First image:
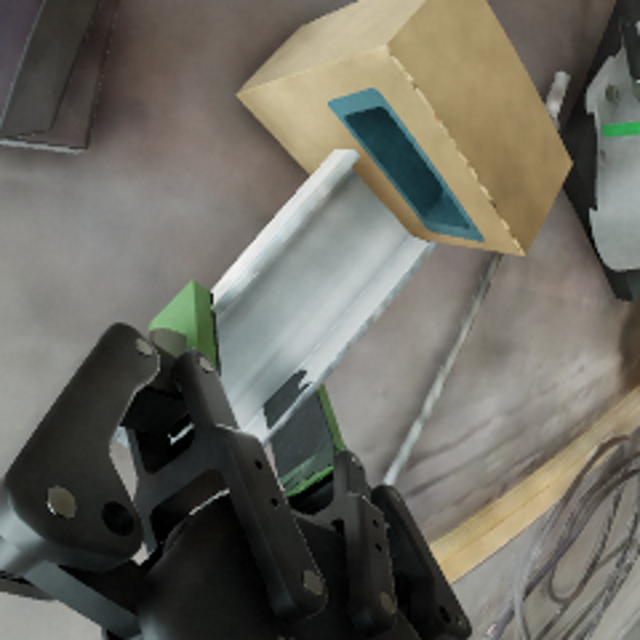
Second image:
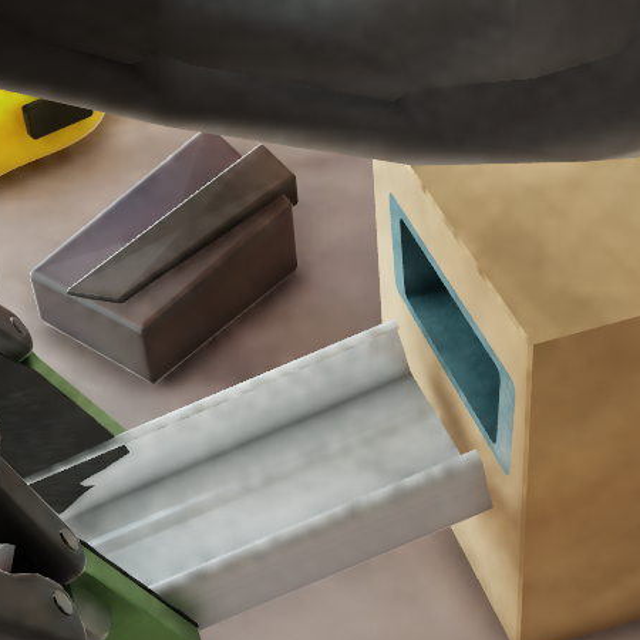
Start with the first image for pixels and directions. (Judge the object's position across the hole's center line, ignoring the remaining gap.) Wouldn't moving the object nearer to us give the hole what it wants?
Yes

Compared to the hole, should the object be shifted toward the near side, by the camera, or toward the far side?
Toward the near side, 16.6 mm.

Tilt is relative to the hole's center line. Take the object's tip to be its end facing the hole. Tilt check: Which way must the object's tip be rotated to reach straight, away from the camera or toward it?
The tip must be rotated 9° away from the camera.

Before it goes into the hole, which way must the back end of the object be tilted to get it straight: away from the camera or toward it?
The back end must be tilted 9° toward the camera.

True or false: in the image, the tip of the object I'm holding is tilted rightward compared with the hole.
True

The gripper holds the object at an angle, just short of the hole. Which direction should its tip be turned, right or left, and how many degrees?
Left, 5 degrees

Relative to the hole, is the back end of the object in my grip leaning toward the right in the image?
No
